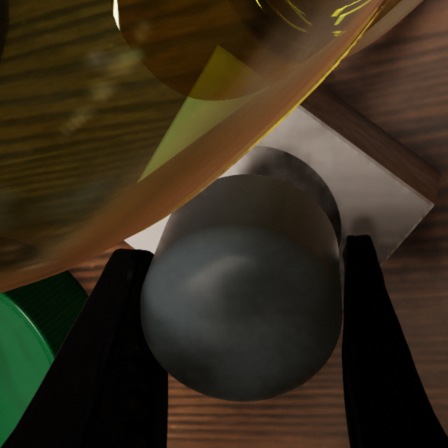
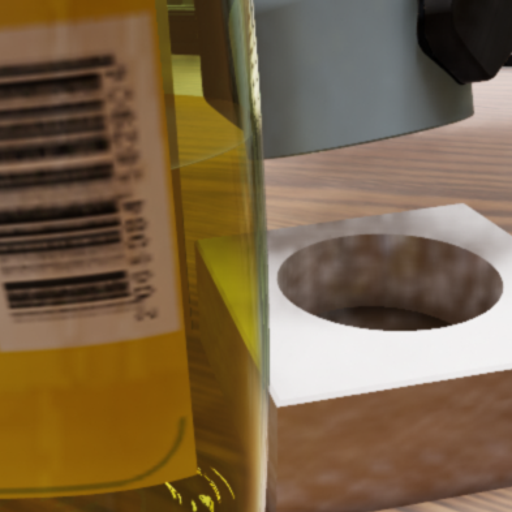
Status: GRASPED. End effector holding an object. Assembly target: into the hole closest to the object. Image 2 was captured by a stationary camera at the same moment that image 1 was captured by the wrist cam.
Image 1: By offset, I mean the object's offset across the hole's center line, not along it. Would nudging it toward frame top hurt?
Yes
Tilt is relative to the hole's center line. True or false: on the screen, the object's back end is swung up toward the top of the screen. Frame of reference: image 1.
False
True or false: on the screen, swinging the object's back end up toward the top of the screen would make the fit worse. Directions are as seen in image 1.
False
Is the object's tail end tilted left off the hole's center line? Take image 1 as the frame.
No
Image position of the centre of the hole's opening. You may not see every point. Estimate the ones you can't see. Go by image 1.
(262, 222)
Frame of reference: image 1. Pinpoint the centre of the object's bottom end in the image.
(249, 255)
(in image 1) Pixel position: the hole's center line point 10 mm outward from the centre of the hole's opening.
(247, 240)
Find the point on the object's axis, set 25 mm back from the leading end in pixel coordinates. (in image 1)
(237, 336)
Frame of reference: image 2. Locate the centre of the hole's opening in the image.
(386, 276)
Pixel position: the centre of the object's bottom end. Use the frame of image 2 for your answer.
(355, 137)
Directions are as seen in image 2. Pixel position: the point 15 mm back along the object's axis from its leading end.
(344, 33)
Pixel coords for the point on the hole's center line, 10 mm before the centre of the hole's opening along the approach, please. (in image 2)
(391, 221)
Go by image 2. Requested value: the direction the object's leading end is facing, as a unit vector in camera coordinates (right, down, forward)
[0.20, 0.92, 0.32]
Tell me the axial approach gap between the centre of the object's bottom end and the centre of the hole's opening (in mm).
23.6 mm
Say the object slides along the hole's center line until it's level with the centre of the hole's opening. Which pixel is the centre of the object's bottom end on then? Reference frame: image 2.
(347, 275)
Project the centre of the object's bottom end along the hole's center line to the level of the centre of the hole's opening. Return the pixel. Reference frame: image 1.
(284, 211)
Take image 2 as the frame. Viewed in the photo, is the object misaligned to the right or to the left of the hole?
Left
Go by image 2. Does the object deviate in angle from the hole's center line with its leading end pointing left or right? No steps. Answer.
Right
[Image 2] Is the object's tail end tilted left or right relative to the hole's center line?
Left
